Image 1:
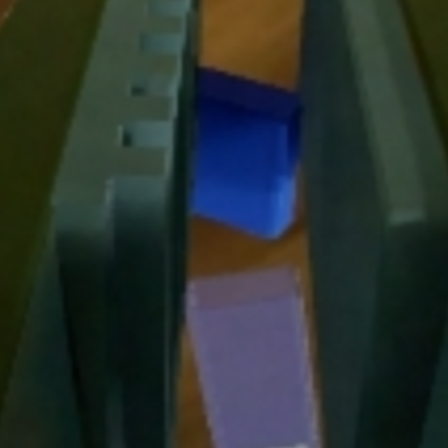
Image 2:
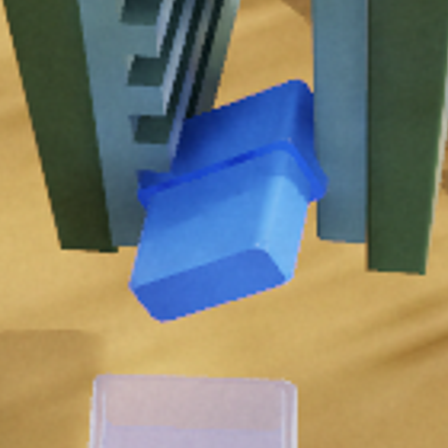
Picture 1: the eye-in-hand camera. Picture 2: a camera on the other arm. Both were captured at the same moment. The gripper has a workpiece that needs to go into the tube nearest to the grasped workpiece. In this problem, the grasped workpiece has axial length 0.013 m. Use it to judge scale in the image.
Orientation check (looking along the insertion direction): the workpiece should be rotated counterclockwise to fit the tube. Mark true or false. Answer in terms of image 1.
True

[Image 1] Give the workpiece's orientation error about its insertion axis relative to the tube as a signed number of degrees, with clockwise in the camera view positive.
33°

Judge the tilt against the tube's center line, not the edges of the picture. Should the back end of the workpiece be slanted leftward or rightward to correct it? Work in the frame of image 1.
It should be slanted leftward.

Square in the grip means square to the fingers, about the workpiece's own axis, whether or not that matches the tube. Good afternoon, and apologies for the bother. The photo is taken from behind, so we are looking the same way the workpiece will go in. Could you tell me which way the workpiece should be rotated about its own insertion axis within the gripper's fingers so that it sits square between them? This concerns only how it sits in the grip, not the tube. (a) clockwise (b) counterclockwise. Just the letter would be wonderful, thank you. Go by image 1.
b
